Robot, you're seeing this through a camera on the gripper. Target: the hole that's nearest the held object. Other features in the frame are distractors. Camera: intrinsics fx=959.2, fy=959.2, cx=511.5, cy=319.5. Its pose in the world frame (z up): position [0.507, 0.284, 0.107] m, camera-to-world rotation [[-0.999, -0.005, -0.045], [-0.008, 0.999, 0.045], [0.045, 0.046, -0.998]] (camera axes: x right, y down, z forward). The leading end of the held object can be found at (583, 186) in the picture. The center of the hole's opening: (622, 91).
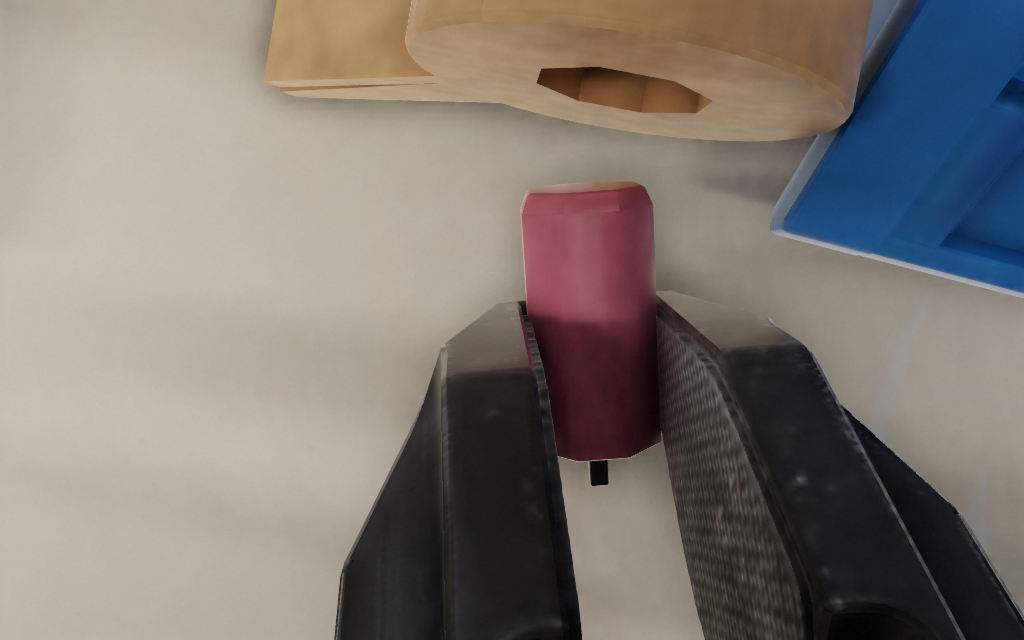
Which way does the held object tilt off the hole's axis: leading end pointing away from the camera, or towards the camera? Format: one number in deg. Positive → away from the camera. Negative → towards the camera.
-11
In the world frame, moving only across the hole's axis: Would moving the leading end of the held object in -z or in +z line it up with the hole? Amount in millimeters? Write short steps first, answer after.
Move right ≈ 2.0 mm, along [-0.98, 0.17, 0.11]
Move away from the camera ≈ -6.9 mm, along [-0.11, 0.02, -0.99]
z: 2.0 × 0.11 + -6.9 × -0.99 = 7.1 mm
Answer: +z, 7.1 mm
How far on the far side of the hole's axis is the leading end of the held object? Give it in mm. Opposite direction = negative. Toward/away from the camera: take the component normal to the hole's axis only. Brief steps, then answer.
Leading end at (583, 186), hole at (622, 91)
Gap along the axis ≈ 8.5 mm
Pushed straight in, it lands at (598, 102)
Its miss has a component of 14.8 px away from the camera
Scale that way ≈ 2.14 px/mm
Offset = 14.8 / 2.14 = 6.9 mm
Answer: 6.9
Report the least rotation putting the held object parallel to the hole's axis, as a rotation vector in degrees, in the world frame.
[9, -2, -14]
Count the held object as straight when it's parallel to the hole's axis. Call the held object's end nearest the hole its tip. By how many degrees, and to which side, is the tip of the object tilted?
13° to the left
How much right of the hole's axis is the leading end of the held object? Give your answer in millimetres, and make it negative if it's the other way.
-2.0
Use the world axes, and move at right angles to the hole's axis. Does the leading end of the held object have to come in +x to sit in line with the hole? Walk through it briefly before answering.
Move right ≈ 2.0 mm, along [-0.98, 0.17, 0.11]
Move away from the camera ≈ -6.9 mm, along [-0.11, 0.02, -0.99]
x: 2.0 × -0.98 + -6.9 × -0.11 = -1.2 mm
Answer: No
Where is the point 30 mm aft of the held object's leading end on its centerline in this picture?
(598, 466)
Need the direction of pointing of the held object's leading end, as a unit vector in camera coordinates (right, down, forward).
[-0.07, -0.97, -0.21]
